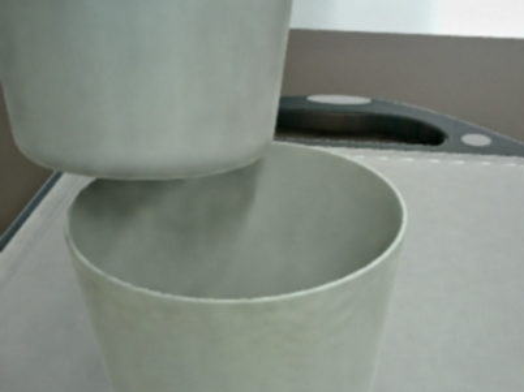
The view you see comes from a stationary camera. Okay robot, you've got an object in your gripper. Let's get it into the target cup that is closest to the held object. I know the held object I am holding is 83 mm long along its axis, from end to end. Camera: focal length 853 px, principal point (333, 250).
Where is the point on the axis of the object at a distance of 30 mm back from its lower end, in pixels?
(143, 22)
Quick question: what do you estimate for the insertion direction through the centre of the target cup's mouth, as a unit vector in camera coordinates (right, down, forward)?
[-0.01, 0.86, 0.52]
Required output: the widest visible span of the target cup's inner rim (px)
330 px
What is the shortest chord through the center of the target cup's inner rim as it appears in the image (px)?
158 px
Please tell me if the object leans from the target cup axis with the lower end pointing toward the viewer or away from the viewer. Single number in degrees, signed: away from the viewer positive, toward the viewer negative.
-12
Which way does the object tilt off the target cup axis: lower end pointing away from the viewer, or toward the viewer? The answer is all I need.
toward
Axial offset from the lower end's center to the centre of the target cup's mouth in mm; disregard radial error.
8.0 mm
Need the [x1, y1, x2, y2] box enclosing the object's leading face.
[26, 133, 263, 183]
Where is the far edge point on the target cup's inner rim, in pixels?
(227, 142)
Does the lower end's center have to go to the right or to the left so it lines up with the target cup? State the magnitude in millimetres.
right, 19.4 mm
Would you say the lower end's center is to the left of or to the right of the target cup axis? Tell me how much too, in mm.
left, 19.4 mm
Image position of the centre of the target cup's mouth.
(238, 209)
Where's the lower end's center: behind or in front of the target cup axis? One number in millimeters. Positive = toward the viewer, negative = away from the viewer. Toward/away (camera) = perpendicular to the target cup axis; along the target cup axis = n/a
-14.4
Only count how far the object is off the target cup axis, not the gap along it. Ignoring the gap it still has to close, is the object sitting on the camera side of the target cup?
No
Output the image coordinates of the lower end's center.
(148, 155)
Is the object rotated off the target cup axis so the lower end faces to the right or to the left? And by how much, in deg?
left, 4 deg
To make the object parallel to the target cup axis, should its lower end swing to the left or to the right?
right
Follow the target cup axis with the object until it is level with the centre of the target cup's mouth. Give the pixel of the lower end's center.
(151, 186)
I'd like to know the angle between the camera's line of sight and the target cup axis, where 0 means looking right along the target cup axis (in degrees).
62 deg
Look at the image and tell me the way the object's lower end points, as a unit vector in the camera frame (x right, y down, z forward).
[-0.04, 0.95, 0.31]
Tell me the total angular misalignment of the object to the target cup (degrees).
13 deg
